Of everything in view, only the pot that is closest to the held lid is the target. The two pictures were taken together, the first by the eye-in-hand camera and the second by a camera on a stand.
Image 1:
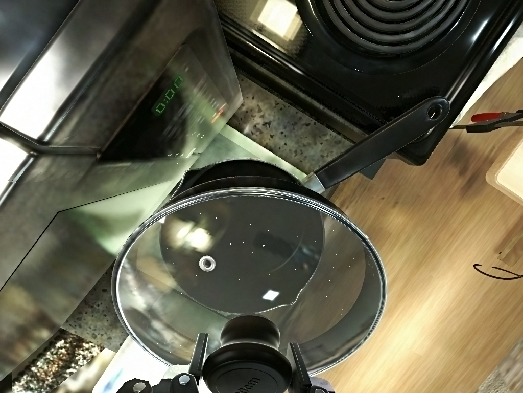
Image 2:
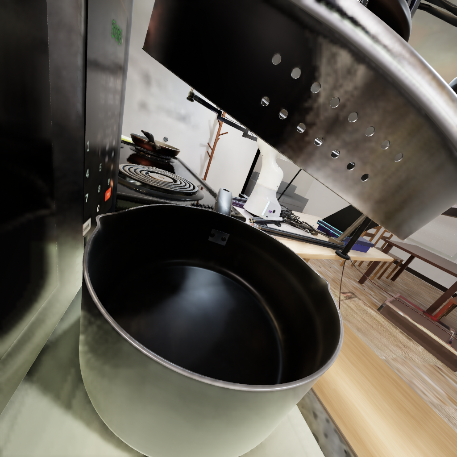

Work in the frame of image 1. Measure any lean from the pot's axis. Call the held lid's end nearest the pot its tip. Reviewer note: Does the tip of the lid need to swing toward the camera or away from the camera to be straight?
The tip needs to swing 16° away from the camera.
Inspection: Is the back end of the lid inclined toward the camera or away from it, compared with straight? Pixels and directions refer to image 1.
The back end is inclined 16° away from the camera.
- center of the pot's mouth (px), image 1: (243, 240)
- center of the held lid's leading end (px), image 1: (252, 281)
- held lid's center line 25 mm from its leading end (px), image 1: (251, 304)
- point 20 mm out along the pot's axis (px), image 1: (242, 246)
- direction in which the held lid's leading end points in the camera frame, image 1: [0.00, -0.44, 0.90]
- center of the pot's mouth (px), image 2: (226, 252)
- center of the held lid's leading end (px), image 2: (277, 148)
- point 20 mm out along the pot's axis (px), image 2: (234, 233)
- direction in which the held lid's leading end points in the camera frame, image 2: [-0.53, 0.70, 0.47]
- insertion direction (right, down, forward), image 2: [-0.34, 0.87, 0.36]
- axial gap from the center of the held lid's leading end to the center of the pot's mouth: 95.7 mm
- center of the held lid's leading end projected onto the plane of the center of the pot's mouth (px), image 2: (234, 249)
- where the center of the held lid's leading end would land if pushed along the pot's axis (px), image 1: (253, 241)
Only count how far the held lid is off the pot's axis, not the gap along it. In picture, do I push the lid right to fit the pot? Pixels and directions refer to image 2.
No
